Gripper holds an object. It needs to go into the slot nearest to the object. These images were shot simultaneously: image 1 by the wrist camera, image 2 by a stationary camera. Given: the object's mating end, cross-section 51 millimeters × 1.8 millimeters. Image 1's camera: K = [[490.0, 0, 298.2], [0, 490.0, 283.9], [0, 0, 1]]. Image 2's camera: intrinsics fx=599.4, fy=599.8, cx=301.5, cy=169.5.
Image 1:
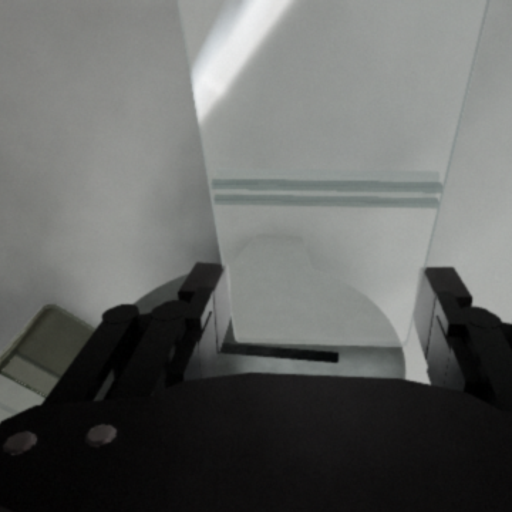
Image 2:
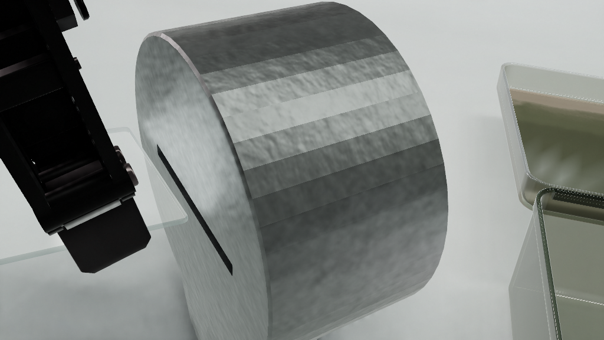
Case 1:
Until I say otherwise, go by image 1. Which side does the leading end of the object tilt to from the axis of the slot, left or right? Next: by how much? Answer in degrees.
Right, 1°
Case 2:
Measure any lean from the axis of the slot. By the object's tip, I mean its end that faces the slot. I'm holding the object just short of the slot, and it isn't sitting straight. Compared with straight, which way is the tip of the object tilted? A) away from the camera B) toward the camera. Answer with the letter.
A
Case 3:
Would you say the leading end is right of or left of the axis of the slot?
Right
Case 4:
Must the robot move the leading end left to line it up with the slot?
Yes
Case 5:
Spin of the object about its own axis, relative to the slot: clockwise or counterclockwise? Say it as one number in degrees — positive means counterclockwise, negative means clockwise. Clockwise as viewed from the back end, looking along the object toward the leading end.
4
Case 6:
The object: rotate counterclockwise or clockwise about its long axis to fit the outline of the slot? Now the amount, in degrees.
Clockwise, 4°
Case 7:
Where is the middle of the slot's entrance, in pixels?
(249, 350)
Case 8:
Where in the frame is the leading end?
(320, 343)
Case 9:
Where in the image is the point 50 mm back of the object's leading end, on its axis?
(324, 207)
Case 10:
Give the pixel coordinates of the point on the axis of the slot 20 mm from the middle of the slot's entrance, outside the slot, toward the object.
(245, 299)
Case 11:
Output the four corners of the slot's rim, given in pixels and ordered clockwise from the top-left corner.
(165, 338), (339, 352), (338, 363), (160, 348)
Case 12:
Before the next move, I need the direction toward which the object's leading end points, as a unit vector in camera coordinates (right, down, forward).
[0.01, 0.70, 0.72]
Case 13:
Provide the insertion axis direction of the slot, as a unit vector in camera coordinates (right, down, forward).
[-0.01, 0.78, 0.62]
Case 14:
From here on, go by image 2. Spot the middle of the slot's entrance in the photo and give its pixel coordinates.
(191, 203)
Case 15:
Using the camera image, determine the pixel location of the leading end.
(156, 169)
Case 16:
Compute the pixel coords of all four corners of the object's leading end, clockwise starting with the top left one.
(129, 126), (189, 216), (188, 221), (129, 131)
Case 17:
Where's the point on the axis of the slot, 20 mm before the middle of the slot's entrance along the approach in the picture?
(118, 226)
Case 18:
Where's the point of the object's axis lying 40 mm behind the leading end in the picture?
(9, 195)
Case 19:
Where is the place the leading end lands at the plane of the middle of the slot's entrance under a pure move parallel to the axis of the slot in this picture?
(164, 167)
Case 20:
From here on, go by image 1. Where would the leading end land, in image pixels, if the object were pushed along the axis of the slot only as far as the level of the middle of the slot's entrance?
(320, 348)
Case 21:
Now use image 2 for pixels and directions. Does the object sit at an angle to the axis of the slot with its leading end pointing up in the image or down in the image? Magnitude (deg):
Down, 5°
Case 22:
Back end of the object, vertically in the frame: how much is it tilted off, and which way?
5°, up
